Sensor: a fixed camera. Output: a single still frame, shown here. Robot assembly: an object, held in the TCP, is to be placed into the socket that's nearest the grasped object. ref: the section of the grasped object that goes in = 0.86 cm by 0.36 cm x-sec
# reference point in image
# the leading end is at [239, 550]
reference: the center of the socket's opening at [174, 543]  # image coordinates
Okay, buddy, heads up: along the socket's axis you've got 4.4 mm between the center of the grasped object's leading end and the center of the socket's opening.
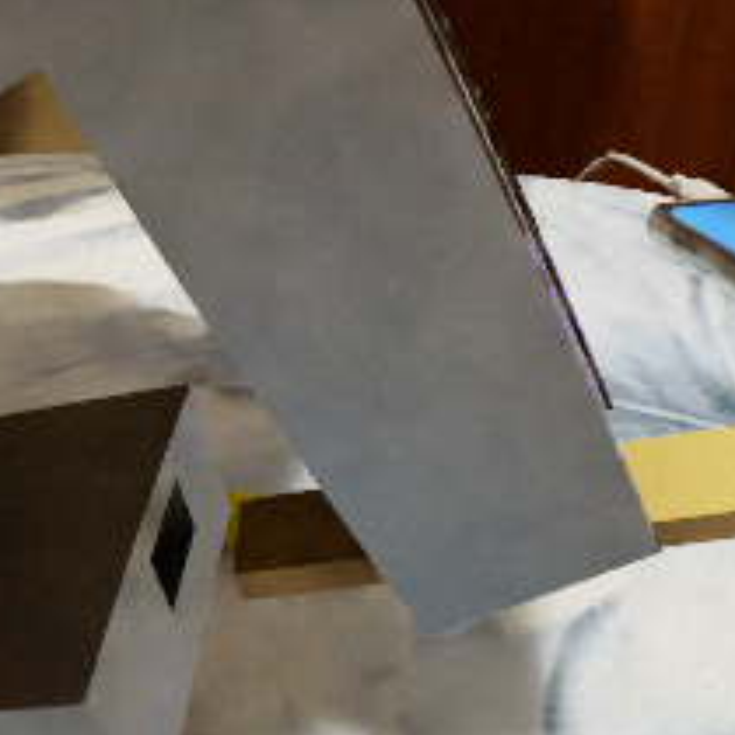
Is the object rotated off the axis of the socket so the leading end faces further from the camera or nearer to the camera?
nearer

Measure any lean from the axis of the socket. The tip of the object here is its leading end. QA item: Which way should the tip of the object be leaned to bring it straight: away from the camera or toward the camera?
The tip should be leaned 4° away from the camera.

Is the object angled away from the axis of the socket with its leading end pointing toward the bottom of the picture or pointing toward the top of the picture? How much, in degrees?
1° down

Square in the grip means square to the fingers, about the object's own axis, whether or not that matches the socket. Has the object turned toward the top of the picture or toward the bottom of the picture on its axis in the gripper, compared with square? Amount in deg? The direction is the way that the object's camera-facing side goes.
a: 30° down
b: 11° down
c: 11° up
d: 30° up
b

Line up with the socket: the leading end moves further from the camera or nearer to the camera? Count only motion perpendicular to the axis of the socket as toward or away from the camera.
nearer

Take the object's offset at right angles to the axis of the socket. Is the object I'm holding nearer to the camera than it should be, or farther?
It's farther than it should be.

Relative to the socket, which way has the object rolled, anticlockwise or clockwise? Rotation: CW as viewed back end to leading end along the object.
anticlockwise
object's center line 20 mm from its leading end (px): [478, 517]
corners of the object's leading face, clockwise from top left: [236, 500], [246, 528], [244, 601], [232, 575]
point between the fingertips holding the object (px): [523, 495]
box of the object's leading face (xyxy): [232, 500, 246, 601]
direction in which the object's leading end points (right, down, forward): [-0.99, 0.14, -0.07]
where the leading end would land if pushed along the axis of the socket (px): [190, 556]
